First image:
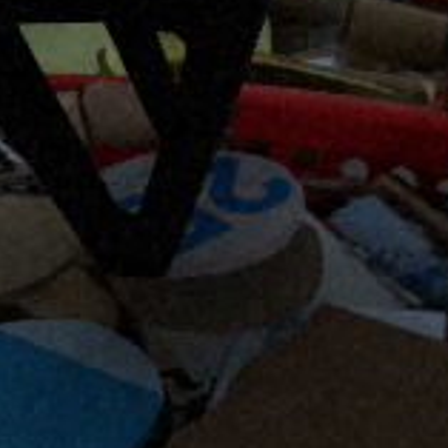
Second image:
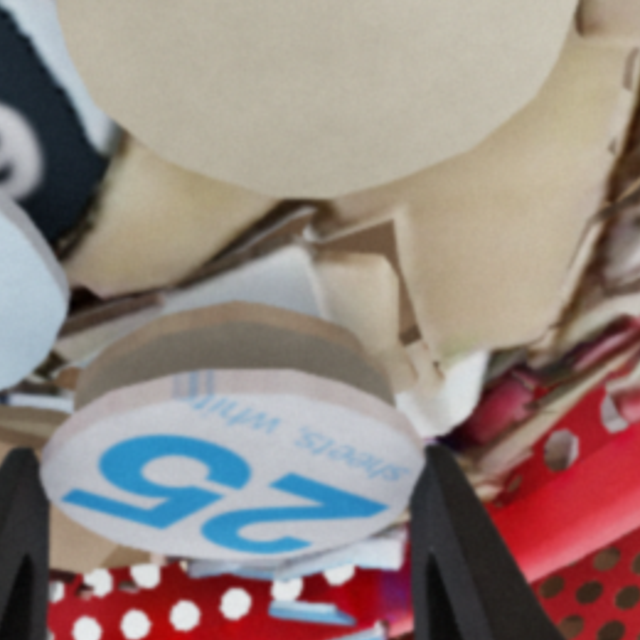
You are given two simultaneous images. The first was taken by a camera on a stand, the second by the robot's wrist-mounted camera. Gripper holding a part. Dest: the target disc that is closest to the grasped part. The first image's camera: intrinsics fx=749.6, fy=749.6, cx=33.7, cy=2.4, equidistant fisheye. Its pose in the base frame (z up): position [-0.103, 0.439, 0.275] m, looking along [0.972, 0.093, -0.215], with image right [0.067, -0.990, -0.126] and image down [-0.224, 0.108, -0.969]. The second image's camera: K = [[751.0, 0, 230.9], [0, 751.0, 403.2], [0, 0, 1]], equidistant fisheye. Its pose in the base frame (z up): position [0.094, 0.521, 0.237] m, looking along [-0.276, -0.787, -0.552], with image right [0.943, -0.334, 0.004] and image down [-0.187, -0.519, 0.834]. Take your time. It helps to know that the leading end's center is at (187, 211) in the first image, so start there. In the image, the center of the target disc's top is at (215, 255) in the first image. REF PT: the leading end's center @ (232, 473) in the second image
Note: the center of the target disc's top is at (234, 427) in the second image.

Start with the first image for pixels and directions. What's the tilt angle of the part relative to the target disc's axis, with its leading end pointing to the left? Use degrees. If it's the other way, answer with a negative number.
1
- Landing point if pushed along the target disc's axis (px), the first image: (189, 254)
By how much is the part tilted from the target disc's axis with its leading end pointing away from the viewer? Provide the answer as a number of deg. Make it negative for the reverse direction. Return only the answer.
0
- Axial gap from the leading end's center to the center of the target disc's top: 12.6 mm
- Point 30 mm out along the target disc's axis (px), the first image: (211, 148)
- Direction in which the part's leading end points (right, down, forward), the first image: [0.11, 0.97, 0.22]
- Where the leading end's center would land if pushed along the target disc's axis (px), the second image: (232, 405)
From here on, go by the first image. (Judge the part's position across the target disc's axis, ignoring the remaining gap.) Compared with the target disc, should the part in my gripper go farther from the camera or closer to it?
It should go closer to the camera.
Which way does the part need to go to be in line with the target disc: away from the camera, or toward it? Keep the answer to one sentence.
It needs to go toward the camera.
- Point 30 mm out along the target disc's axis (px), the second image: (235, 593)
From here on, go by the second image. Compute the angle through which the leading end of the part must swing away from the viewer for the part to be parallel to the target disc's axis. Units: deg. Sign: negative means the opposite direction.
1
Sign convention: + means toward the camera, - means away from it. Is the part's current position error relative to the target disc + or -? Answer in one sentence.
The error is +.
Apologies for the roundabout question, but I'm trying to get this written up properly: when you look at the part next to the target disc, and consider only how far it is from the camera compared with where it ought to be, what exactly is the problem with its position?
It's too close to the camera
